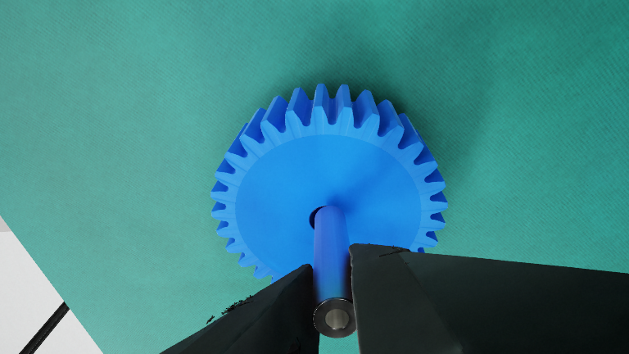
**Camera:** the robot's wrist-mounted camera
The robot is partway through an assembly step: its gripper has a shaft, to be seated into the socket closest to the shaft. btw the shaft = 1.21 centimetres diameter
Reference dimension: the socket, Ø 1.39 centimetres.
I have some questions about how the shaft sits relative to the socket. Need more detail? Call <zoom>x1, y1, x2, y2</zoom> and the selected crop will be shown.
<zoom>250, 160, 430, 340</zoom>
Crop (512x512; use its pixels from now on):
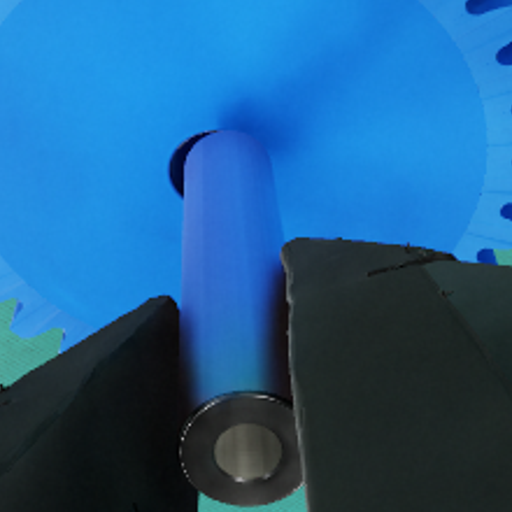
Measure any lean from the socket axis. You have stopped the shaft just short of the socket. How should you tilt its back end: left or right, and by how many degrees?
Left, 2°
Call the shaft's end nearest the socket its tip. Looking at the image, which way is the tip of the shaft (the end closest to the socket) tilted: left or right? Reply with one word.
left
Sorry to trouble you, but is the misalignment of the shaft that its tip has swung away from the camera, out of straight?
Yes
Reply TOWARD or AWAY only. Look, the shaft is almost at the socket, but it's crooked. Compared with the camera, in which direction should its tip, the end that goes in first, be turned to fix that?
TOWARD
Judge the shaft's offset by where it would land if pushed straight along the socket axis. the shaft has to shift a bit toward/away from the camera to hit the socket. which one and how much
away, 5 mm
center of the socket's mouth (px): [219, 172]
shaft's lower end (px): [228, 169]
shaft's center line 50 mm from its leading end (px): [246, 425]
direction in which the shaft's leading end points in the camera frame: [0.01, -0.32, 0.95]
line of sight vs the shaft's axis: 26 degrees
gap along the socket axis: 6 mm
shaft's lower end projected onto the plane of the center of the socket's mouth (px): [228, 144]
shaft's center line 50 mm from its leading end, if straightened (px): [224, 503]
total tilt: 11 degrees
